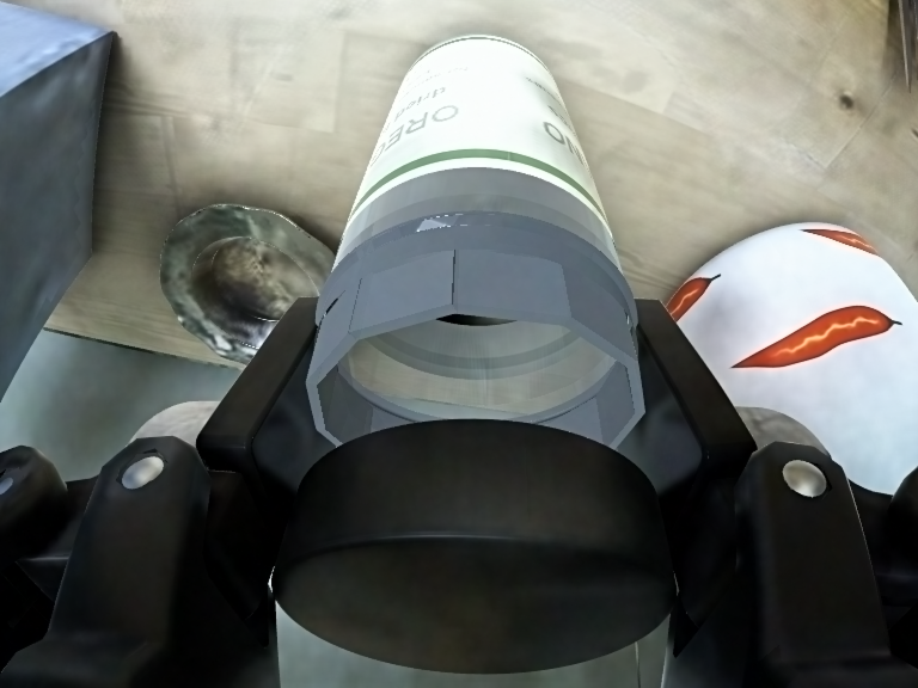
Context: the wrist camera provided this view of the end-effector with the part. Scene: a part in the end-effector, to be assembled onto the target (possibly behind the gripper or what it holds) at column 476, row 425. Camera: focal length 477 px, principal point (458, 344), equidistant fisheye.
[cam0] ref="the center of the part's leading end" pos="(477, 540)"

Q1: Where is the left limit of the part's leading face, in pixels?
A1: (303, 529)
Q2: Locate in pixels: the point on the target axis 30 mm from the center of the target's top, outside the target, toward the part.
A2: (474, 664)
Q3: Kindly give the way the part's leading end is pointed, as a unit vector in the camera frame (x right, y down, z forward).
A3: [0.04, -0.61, 0.79]
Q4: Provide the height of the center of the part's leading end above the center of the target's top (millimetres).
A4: 12.3
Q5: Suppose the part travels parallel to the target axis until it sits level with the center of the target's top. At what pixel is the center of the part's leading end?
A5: (477, 462)
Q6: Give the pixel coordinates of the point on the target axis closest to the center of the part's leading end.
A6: (475, 513)
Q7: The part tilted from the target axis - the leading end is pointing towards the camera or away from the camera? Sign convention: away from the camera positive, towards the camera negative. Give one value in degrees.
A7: 13
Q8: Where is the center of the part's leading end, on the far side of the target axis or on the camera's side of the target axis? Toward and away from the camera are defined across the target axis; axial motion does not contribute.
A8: Far side
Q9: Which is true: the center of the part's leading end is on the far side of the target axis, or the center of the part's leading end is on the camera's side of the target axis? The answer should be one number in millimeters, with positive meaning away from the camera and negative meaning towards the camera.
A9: 11.2
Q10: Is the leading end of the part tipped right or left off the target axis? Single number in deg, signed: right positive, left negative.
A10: 1
